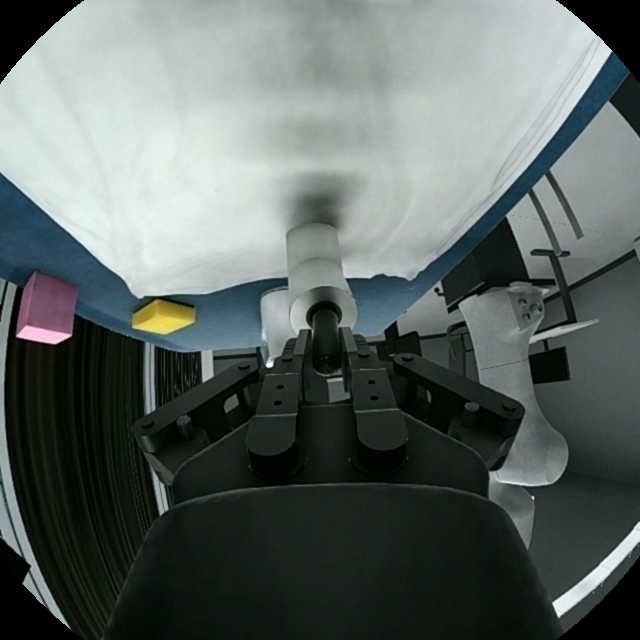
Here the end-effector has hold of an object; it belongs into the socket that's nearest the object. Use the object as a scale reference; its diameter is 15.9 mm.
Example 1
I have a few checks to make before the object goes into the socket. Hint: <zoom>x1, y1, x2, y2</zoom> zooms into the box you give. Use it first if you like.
<zoom>270, 280, 370, 380</zoom>
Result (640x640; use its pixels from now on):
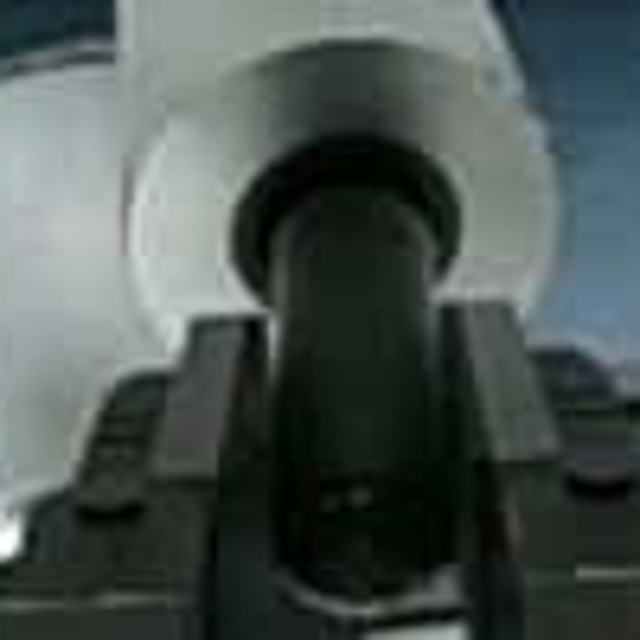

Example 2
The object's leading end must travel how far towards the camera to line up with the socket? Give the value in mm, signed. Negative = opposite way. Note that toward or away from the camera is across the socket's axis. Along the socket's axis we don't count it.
-0.5

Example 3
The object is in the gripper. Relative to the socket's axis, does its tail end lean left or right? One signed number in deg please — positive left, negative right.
6

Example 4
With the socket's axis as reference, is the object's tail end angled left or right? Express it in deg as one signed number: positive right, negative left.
-6
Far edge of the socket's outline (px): (363, 310)
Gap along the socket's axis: 4.1 mm
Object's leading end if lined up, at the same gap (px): (351, 257)
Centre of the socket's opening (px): (346, 235)
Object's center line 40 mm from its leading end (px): (363, 517)

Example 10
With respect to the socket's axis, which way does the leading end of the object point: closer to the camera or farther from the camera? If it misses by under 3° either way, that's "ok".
ok
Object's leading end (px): (352, 253)
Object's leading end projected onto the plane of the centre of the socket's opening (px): (348, 231)
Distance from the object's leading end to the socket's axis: 0.5 mm
